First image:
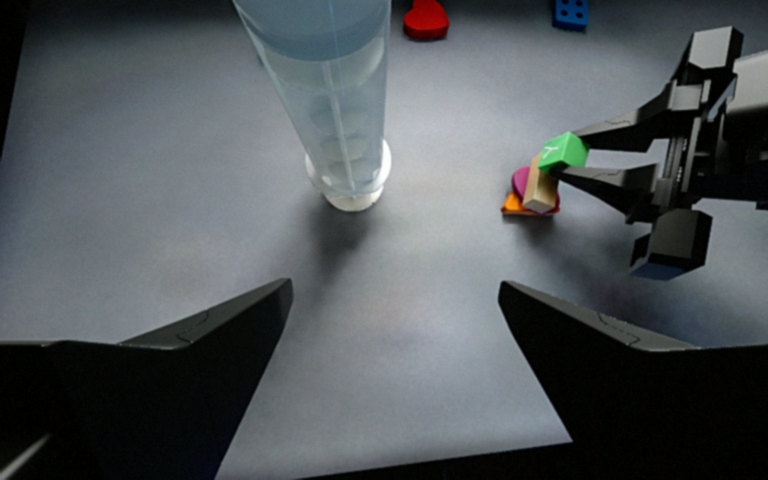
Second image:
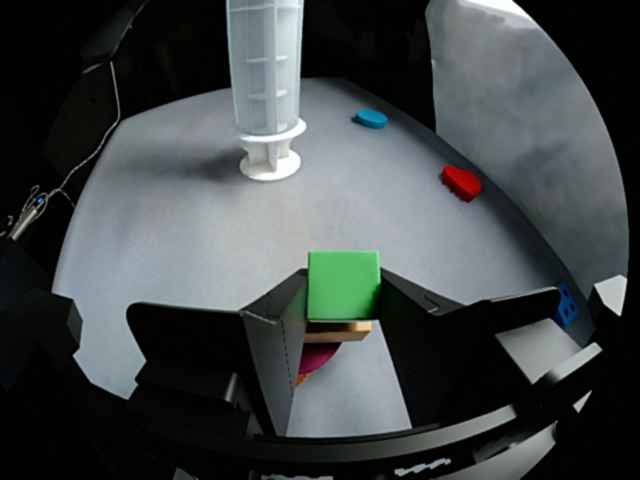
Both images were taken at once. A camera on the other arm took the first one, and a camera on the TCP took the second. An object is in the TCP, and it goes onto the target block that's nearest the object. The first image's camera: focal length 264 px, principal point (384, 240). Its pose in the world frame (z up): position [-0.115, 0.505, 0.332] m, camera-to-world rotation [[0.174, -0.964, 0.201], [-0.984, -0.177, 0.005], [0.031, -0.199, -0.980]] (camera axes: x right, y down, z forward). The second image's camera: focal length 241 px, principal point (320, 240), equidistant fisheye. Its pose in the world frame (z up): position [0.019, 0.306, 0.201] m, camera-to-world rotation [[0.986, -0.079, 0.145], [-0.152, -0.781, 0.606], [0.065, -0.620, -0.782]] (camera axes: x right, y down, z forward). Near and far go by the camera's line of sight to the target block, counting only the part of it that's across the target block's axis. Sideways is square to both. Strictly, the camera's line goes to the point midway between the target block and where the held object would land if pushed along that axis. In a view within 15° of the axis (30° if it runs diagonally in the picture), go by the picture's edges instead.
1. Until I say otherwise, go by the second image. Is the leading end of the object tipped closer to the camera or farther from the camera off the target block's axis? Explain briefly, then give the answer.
Leading end at (339, 294)
20 mm back along its center line: (342, 287)
If it were straight, that would be at (346, 273)
The difference has a component of 12.6 px closer to the camera
At about 2.06 px/mm, that's 12.6 / 2.06 = 6.1 mm
Its tail end leans asin(6.1 / 20) = 18° that way, so its leading end points farther from the camera
=> farther
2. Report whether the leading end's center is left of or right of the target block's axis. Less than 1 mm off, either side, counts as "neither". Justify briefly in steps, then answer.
Leading end at (339, 294), target block at (314, 312)
Gap along the axis ≈ 9.0 mm
Pushed straight on, it lands at (337, 301)
Its miss has a component of 19.5 px right
Scale that way ≈ 1.93 px/mm
Offset = 19.5 / 1.93 = 10.1 mm
=> right
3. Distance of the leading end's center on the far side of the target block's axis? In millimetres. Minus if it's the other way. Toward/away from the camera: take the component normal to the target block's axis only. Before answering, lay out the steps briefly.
The second image: leading end at (339, 294), target block at (314, 312)
The first image: leading end at (551, 161), target block at (549, 177)
Let g be the gap along the axis, d the offset away from the second image's camera, and s the offset to the right in the second image
s ≈ 10.1 mm
In the second image it looks 10.6 mm out along the axis: 0.36 g + 0.93 d - 0.1 s = 10.6
In the first image it looks 9.8 mm out along the axis: 0.65 g - 0.32 d + 0.69 s = 9.8
Solving: g = 8.8 mm, d = 9.1 mm
=> 9.1
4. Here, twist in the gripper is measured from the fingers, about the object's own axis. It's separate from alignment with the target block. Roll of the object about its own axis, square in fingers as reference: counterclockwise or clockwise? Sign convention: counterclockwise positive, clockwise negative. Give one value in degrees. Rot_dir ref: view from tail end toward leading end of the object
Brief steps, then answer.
Across its leading end, its midline runs from (310, 293) to (369, 293)
Square in the fingers, that would run from (310, 294) to (369, 293)
So it's rolled about 2° clockwise
=> -2
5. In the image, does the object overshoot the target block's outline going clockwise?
Yes.
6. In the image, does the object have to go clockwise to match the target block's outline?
No.
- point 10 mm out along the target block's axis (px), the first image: (555, 173)
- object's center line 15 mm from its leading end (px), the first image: (565, 156)
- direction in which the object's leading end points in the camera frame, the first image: [-0.28, 0.02, 0.96]
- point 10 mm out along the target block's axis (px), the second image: (315, 305)
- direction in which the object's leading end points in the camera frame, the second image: [0.02, 0.36, 0.93]
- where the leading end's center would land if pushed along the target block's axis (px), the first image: (545, 165)
